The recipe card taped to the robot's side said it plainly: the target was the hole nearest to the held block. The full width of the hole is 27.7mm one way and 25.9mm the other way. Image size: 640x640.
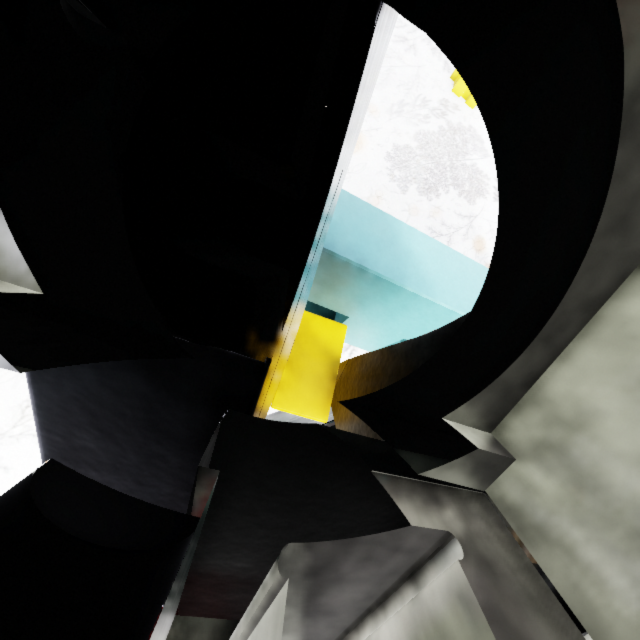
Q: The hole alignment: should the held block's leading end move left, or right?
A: left
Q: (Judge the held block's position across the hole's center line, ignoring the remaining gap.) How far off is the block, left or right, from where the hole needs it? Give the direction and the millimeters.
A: 2.1 mm right
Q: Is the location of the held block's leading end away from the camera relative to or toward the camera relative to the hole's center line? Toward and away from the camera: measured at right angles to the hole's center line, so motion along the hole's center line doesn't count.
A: away
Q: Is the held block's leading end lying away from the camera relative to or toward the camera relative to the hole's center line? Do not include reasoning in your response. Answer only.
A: away
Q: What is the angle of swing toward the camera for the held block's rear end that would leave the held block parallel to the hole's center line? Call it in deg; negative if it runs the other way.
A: 2
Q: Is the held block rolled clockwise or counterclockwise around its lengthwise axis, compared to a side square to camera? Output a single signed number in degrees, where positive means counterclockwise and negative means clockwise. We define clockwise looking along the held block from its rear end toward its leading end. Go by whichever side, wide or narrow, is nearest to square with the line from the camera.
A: -8
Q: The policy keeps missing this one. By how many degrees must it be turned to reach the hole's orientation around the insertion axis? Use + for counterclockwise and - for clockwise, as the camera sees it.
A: -4°
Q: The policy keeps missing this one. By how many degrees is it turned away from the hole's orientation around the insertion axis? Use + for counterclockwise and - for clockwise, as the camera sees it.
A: 4°
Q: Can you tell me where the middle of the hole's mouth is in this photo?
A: x=318, y=317
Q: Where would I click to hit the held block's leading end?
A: x=320, y=325
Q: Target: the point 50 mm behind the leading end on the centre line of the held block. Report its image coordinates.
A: x=295, y=413
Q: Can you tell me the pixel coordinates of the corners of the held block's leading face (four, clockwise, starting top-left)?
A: x=303, y=309, x=348, y=324, x=334, y=337, x=297, y=325
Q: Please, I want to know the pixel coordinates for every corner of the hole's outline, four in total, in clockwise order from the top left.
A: x=302, y=298, x=349, y=317, x=331, y=332, x=292, y=317
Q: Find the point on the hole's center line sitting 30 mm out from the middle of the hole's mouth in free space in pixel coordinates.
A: x=305, y=366
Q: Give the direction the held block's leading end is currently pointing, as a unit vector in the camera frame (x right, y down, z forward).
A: [0.25, -0.87, 0.43]
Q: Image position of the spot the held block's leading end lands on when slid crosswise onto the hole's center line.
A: x=317, y=321
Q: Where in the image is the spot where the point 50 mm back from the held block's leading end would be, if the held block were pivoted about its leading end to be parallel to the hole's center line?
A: x=297, y=414
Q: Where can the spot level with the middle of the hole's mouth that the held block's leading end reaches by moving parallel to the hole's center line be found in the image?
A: x=321, y=321
